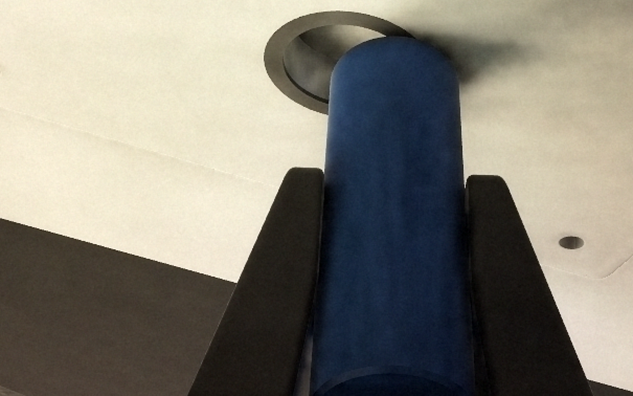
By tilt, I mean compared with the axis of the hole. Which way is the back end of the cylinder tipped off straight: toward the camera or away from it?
The back end is tipped toward the camera.
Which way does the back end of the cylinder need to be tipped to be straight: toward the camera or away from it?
The back end needs to be tipped away from the camera.
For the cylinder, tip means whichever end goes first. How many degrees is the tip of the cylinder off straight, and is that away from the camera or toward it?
10°, away from the camera
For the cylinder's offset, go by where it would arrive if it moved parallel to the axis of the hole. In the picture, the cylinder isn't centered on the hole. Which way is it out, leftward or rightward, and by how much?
Rightward, 6 mm
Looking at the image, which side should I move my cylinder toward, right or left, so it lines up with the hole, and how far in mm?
Left, 6 mm
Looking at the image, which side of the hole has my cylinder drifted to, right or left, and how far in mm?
Right, 6 mm
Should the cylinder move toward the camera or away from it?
away
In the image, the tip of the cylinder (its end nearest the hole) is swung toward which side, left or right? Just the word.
left
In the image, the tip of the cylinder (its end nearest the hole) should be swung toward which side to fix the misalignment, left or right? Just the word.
right
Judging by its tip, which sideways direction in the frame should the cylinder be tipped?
Right
